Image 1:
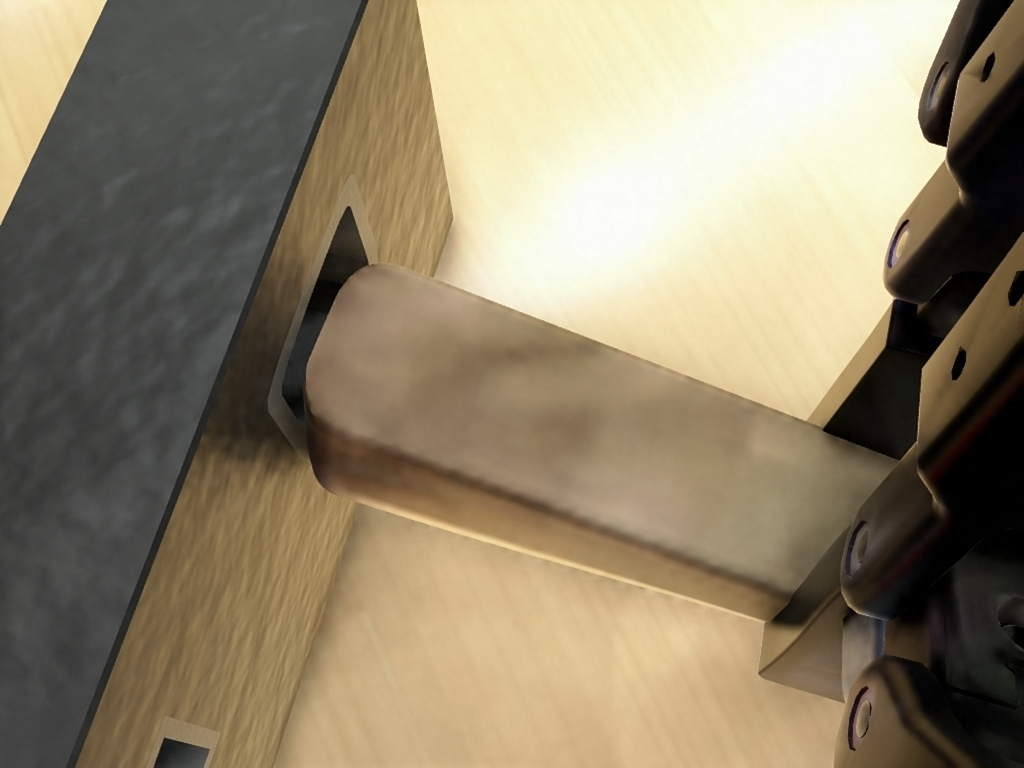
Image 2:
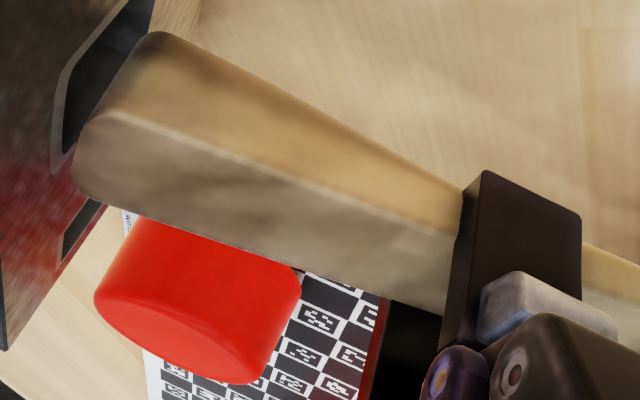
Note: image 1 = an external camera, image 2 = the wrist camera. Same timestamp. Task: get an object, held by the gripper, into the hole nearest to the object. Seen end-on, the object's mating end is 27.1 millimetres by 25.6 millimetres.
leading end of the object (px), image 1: (321, 375)
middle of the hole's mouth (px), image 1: (333, 334)
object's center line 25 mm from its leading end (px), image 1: (503, 428)
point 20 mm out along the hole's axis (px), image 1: (475, 368)
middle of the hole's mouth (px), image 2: (110, 63)
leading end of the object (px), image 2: (104, 98)
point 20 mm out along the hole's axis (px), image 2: (214, 123)
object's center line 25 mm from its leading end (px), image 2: (233, 164)
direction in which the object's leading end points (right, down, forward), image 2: [-0.88, -0.45, -0.15]
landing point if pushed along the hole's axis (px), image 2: (99, 95)
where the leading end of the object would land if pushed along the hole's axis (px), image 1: (313, 373)
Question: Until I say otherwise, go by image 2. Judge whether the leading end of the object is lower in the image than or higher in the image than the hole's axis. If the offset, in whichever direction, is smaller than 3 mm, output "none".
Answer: lower
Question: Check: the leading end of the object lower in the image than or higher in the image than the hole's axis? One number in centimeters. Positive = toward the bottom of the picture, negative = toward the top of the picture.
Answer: 0.58
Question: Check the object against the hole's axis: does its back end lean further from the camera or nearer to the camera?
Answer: further
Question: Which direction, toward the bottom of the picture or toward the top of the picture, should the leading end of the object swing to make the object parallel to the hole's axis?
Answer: up
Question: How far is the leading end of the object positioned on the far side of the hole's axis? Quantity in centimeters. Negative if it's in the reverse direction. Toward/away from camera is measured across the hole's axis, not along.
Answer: 0.45
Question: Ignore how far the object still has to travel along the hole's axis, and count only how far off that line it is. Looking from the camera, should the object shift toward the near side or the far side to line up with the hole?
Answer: Near side
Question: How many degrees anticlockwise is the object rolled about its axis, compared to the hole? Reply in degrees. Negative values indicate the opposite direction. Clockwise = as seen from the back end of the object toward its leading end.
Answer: -10
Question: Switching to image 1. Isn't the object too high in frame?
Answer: No
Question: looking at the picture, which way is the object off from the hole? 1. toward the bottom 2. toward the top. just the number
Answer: 1
